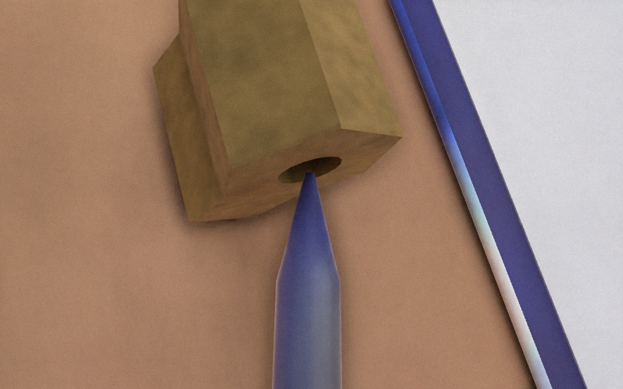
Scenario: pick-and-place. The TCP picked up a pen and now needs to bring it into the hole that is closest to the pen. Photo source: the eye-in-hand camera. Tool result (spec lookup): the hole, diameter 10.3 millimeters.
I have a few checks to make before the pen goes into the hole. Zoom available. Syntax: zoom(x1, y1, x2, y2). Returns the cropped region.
zoom(180, 39, 530, 389)
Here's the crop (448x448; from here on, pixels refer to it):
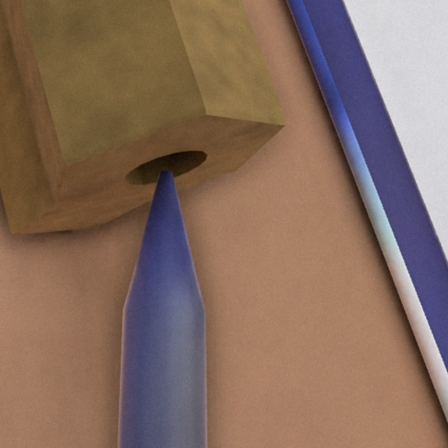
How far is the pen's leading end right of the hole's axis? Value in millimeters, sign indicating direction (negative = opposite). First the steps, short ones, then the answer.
Leading end at (165, 172), hole at (166, 168)
Gap along the axis ≈ 0.9 mm
Pushed straight in, it lands at (163, 164)
Its miss has a component of 1.2 px left
Scale that way ≈ 8.43 px/mm
Offset = 1.2 / 8.43 = 0.1 mm
=> -0.1
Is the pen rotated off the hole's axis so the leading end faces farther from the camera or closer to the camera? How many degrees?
1 degree closer
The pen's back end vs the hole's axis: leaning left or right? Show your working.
Leading end at (165, 172)
20 mm back along its center line: (163, 348)
If it were straight, that would be at (218, 340)
The difference has a component of 54.6 px left
At about 9.14 px/mm, that's 54.6 / 9.14 = 6.0 mm
Its back end leans asin(6.0 / 20) = 17° that way, so its leading end points right
=> Left
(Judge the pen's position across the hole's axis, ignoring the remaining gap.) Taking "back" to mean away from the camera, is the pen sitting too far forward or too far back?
too far forward
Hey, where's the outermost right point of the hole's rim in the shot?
(207, 155)
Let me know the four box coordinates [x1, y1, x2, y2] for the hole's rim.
[124, 150, 207, 184]
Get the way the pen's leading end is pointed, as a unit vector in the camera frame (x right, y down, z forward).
[0.01, -0.98, 0.20]
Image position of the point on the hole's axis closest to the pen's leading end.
(168, 175)
